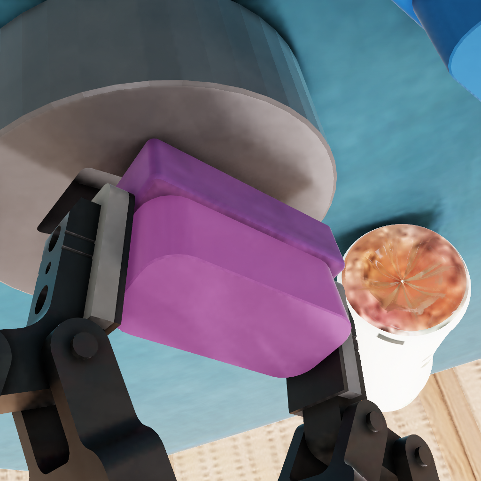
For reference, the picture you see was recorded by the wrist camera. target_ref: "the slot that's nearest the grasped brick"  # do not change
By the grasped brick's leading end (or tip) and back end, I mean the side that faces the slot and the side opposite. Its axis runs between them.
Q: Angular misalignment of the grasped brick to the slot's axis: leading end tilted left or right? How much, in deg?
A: right, 2 deg
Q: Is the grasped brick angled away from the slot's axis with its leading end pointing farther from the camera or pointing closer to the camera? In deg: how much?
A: farther, 16 deg
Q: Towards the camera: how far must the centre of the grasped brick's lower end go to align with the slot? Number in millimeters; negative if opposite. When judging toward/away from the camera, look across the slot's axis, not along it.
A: -9.4
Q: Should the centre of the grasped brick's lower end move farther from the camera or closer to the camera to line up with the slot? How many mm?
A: farther, 9.4 mm
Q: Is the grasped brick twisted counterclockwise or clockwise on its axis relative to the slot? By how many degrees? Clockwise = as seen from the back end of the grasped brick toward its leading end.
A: 0 deg
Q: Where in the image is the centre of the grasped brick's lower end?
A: (218, 223)
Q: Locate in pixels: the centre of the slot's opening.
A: (157, 225)
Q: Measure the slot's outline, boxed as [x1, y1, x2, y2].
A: [34, 165, 266, 266]
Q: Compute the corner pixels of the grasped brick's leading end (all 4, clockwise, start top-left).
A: (150, 134), (333, 227), (269, 290), (92, 219)
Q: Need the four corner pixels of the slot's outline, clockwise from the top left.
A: (84, 165), (266, 219), (209, 266), (34, 231)
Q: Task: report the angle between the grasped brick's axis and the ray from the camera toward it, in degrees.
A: 42 deg
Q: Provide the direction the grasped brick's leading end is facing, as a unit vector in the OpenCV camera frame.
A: [-0.16, -0.68, 0.72]
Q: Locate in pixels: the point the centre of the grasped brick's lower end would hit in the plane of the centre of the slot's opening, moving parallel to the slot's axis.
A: (213, 197)
